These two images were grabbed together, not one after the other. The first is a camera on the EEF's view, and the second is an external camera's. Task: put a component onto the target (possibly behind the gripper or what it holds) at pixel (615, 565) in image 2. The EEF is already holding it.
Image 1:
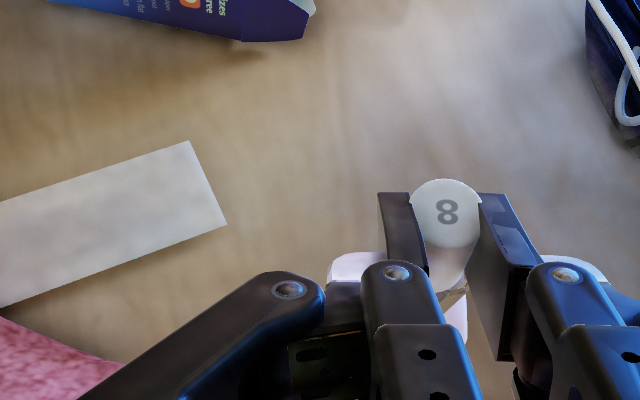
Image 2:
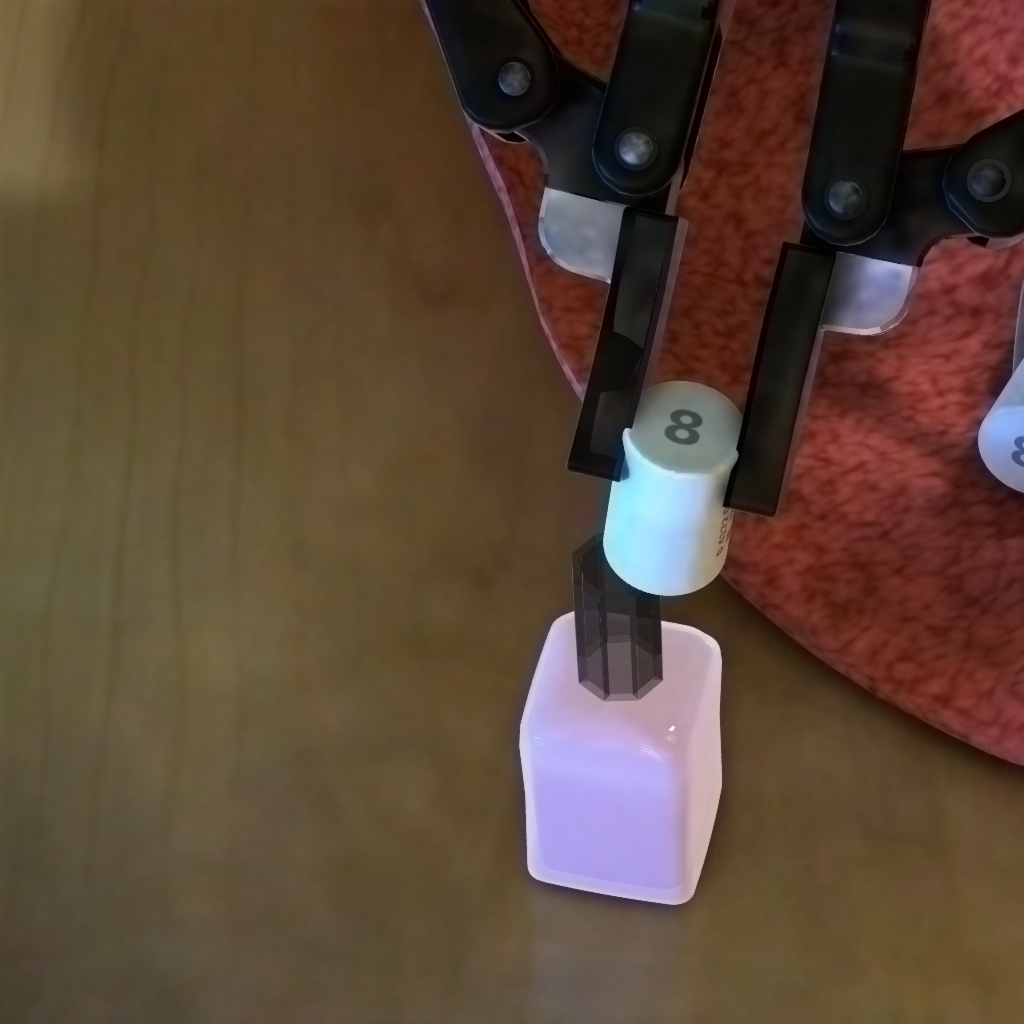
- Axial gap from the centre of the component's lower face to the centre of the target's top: 6 mm

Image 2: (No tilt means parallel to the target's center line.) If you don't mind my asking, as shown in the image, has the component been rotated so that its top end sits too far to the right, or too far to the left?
Its top end sits 6° too far to the right.

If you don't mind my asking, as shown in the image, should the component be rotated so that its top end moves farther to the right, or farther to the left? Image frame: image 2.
Its top end should move 6° farther to the left.
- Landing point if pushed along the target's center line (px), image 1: (422, 267)
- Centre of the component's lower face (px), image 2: (664, 546)
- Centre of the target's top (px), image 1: (450, 271)
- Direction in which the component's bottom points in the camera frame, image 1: [-0.01, 0.45, 0.89]

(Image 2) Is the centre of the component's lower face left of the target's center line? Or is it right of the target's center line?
Right

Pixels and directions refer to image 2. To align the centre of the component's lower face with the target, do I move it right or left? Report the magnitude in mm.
Left, 7 mm

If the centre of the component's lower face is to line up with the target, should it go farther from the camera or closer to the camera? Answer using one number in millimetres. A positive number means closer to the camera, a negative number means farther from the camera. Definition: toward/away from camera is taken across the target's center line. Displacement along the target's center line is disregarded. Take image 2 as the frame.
-2

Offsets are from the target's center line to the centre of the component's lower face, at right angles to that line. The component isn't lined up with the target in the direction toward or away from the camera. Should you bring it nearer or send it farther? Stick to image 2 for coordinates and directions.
Farther
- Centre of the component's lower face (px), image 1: (429, 259)

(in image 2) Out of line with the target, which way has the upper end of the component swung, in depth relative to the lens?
Toward the lens

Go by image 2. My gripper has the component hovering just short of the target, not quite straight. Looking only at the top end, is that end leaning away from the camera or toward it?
Toward the camera.
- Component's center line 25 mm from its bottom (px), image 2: (682, 438)
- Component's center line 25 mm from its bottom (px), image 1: (445, 217)
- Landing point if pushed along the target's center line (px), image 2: (665, 575)
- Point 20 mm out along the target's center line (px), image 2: (612, 472)

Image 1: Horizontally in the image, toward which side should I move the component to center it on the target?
The right.

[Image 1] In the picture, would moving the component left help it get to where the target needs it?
No
